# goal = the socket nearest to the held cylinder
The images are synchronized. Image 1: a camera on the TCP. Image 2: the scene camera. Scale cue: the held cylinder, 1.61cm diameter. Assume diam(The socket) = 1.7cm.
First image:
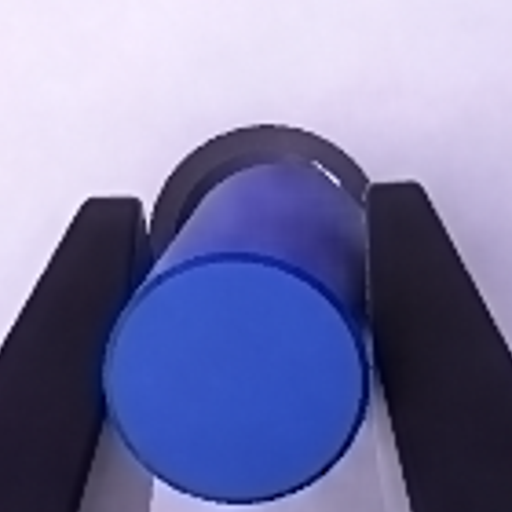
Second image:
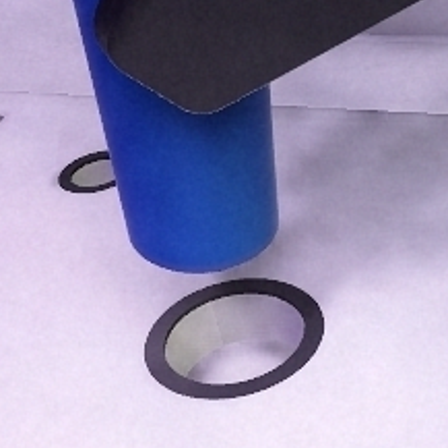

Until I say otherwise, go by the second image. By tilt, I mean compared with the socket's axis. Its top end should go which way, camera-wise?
Away from the camera.
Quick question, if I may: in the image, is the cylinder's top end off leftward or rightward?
It is off 5° rightward.
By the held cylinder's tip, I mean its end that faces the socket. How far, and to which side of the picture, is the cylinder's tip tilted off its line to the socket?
5° to the left
